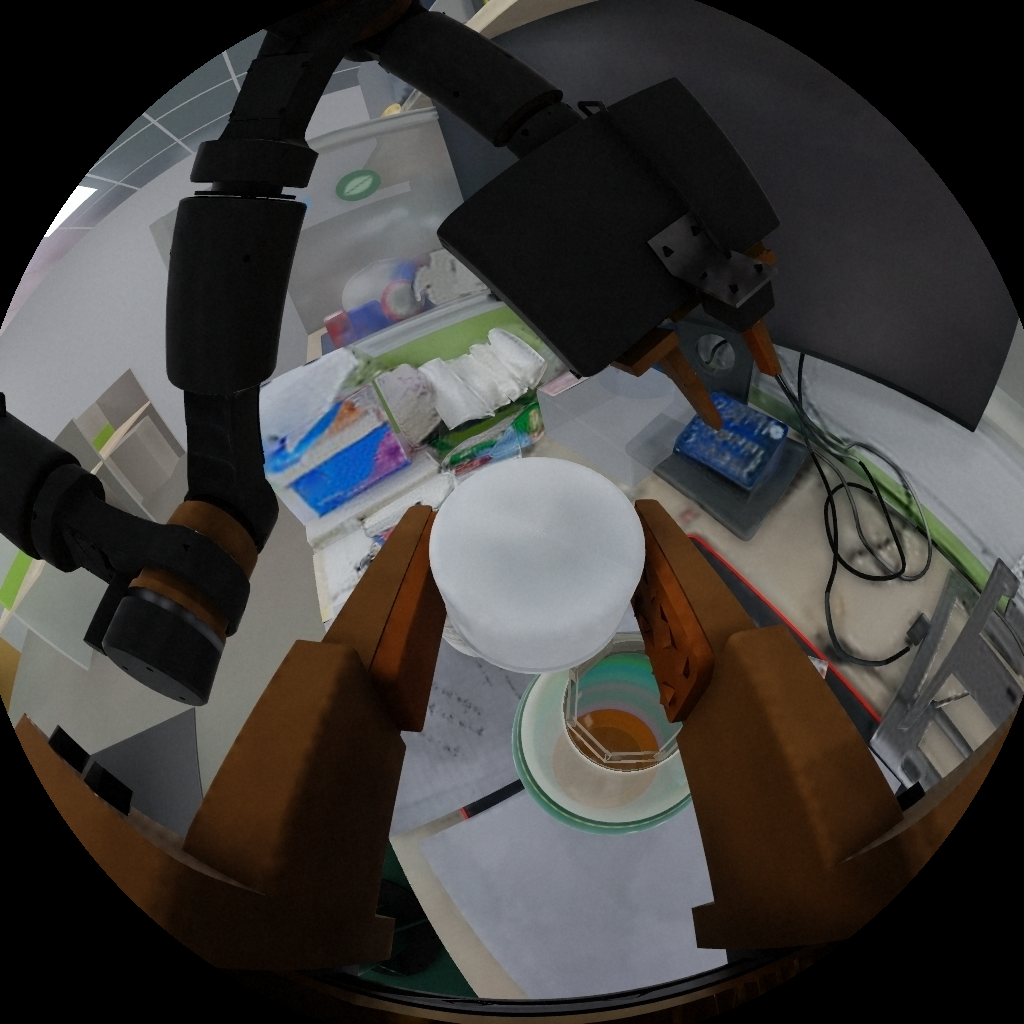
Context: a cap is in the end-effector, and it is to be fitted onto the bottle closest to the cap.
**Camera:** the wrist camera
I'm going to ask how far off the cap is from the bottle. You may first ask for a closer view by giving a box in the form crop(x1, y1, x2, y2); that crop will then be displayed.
crop(350, 400, 800, 850)
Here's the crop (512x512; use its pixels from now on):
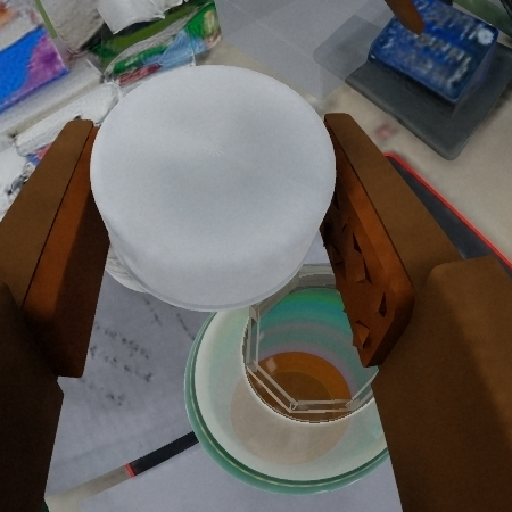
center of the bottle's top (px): (325, 333)
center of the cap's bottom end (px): (212, 210)
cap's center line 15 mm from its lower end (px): (213, 153)
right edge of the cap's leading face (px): (314, 208)
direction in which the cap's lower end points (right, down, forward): [0.05, 0.61, 0.79]
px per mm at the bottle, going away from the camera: 6.3
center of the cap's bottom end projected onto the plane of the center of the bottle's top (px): (221, 244)
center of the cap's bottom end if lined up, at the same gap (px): (334, 311)

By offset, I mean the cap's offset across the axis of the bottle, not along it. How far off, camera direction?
16.6 mm too far from the camera.

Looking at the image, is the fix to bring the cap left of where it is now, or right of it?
The fix is to bring it right.

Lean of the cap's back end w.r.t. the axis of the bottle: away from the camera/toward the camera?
toward

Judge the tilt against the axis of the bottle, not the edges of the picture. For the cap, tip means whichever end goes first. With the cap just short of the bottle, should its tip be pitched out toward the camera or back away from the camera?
Out toward the camera

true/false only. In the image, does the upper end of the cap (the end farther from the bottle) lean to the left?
false

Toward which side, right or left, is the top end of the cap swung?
right
